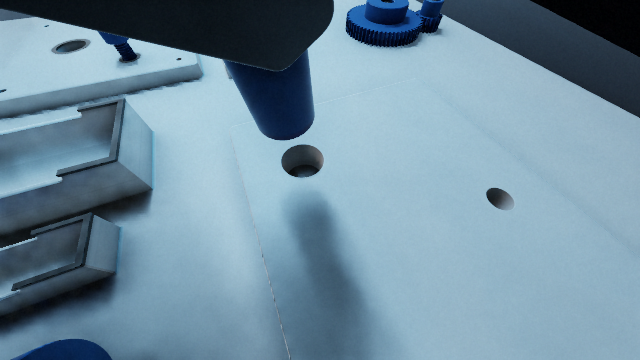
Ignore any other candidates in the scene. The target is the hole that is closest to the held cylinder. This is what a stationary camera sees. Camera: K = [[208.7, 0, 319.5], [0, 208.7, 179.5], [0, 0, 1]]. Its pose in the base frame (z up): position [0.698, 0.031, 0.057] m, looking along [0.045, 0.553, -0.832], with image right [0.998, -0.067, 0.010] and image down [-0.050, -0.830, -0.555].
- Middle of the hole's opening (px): (302, 159)
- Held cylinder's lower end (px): (285, 116)
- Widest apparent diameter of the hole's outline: 42 px
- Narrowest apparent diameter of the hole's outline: 33 px
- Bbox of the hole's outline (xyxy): [281, 144, 323, 177]
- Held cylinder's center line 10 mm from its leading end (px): (276, 87)
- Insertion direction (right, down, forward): [-0.01, 0.55, 0.83]
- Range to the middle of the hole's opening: 8.4 cm
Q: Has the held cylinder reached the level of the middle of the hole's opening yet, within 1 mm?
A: No
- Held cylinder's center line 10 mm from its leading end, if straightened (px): (280, 81)
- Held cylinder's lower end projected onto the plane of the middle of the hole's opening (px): (294, 175)
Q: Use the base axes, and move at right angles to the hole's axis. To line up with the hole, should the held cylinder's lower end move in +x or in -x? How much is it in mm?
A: 3 mm +x
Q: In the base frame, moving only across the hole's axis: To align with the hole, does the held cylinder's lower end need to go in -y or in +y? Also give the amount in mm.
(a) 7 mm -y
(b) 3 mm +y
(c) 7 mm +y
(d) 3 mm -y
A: c
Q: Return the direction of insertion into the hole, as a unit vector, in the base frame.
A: [0.00, 0.00, -1.00]
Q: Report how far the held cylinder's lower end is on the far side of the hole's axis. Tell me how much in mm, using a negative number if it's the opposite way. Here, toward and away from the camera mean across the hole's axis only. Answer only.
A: -7
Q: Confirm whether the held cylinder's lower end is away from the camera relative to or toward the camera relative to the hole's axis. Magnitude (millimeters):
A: 7 mm toward
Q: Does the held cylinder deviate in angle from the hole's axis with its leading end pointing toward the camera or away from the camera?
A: Away
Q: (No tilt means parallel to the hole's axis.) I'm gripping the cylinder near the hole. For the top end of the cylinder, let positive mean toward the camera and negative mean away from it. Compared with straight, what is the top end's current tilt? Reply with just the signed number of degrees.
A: 10
